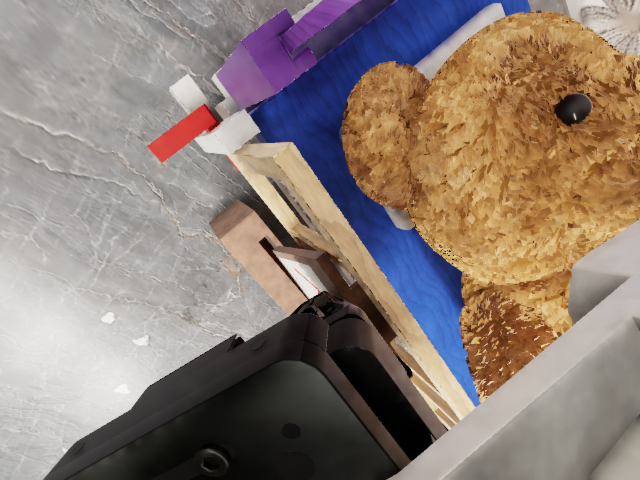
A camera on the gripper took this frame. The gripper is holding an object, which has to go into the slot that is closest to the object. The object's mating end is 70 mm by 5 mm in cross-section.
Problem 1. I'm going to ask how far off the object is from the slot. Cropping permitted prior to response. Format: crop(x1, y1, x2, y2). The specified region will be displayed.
crop(180, 200, 360, 380)
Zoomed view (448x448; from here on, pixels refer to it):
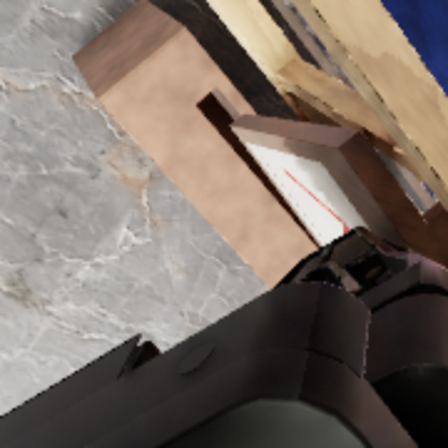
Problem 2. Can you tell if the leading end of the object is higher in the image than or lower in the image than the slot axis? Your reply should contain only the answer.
Lower
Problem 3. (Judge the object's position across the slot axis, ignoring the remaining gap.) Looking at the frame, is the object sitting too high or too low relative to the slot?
Too low
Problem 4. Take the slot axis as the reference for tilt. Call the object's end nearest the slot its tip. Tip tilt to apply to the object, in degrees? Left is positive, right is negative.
+2°
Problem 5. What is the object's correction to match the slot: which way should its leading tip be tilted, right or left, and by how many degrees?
Left, 2 degrees
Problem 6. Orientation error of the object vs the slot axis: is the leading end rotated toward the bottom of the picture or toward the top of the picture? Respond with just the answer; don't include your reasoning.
Down
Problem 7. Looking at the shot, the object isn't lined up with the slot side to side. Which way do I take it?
Left
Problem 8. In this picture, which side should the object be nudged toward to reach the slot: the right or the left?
It should be nudged toward the left.
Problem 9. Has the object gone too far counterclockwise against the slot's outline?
No
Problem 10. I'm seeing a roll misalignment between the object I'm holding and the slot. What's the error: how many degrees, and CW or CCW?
4° CW
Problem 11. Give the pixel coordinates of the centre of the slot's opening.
(286, 191)
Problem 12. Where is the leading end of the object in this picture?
(318, 227)
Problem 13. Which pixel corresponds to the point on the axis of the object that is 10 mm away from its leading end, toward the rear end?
(330, 233)
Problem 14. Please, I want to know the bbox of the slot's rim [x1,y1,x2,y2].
[194, 86, 367, 285]
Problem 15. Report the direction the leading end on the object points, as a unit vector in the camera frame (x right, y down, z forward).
[-0.33, -0.02, 0.94]
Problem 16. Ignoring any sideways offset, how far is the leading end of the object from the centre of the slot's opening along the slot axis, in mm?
21.0 mm
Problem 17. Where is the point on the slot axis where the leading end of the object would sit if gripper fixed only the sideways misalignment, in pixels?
(313, 217)
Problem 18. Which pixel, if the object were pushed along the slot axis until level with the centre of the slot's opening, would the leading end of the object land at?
(291, 200)
